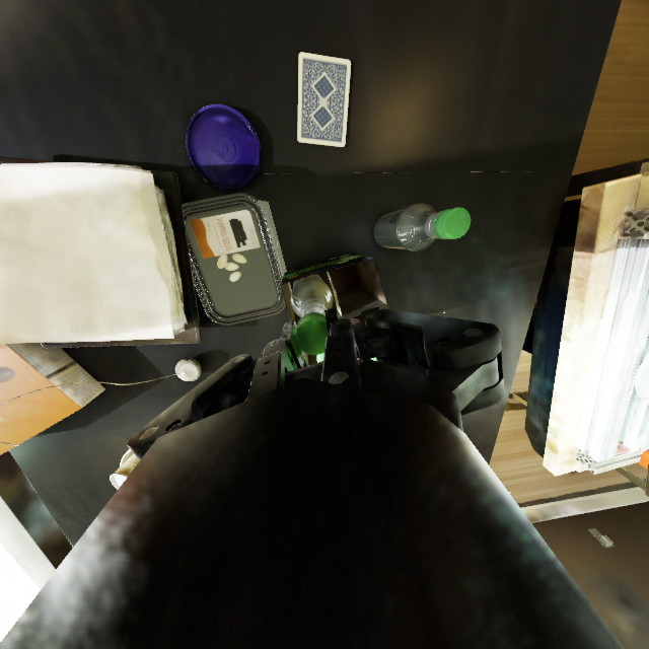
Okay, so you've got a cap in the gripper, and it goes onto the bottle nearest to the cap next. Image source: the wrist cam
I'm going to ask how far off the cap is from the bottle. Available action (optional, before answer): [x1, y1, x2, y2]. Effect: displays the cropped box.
[260, 270, 370, 380]
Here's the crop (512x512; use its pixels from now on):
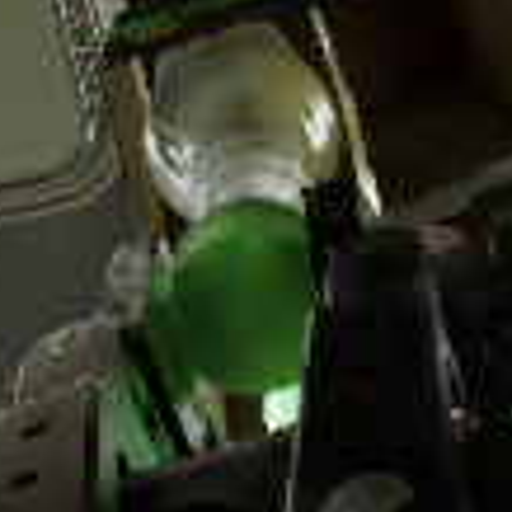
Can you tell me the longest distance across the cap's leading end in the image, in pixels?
162 px
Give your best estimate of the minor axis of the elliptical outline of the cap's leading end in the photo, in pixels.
149 px
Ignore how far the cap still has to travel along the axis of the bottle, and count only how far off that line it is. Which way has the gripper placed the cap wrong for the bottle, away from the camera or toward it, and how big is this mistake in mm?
Toward the camera, 7.7 mm.
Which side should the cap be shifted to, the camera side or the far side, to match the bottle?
The far side, 7.7 mm.
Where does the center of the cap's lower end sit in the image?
(253, 273)
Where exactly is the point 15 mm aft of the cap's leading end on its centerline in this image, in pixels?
(255, 311)
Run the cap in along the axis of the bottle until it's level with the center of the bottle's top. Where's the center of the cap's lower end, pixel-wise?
(236, 188)
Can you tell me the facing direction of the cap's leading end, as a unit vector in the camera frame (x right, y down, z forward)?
[-0.06, -0.35, 0.94]
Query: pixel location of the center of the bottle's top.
(264, 220)
